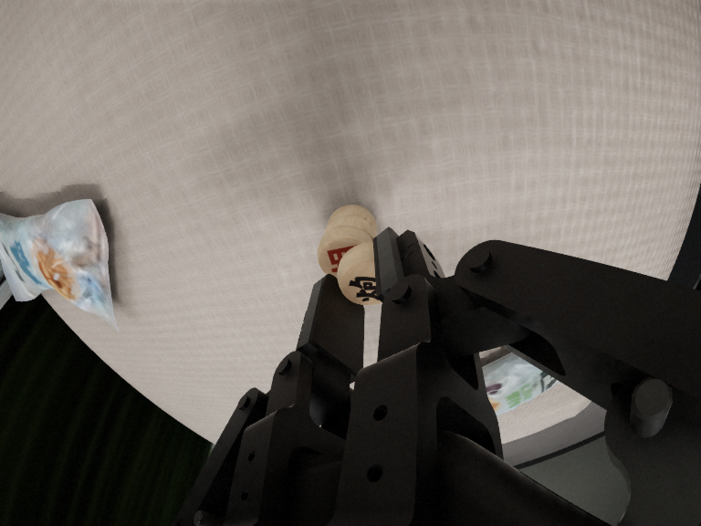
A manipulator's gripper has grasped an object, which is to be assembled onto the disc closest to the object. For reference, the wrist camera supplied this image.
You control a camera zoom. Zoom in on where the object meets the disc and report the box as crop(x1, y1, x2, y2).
crop(270, 140, 450, 320)
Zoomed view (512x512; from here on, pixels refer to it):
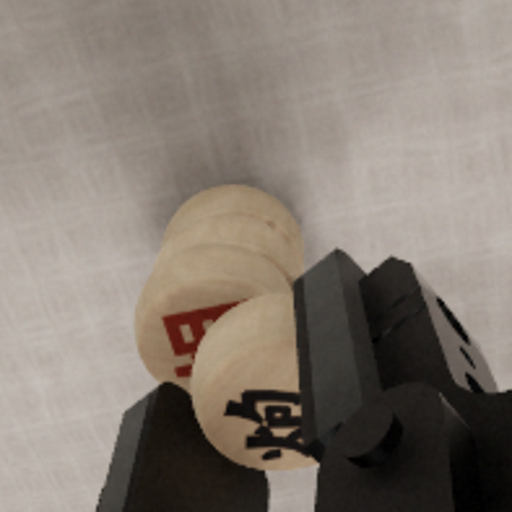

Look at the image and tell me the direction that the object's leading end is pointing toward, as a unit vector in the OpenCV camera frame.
[-0.07, -0.61, 0.79]

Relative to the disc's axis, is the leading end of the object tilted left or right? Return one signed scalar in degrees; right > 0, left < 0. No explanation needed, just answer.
-4

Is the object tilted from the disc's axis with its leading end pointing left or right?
Left

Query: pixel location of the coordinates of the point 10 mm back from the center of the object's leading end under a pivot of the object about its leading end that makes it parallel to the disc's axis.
(282, 407)

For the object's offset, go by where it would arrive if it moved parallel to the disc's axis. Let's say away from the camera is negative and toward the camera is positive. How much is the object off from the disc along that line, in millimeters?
+2.4 mm

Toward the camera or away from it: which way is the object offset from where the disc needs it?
Toward

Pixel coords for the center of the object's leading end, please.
(279, 359)

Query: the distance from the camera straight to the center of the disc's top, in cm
12.4 cm

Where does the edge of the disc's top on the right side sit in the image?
(296, 344)

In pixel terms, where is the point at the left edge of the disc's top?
(135, 348)

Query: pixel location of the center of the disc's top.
(215, 346)

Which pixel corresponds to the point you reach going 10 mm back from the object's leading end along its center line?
(288, 407)

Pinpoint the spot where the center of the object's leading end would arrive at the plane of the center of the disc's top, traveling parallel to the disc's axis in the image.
(277, 332)
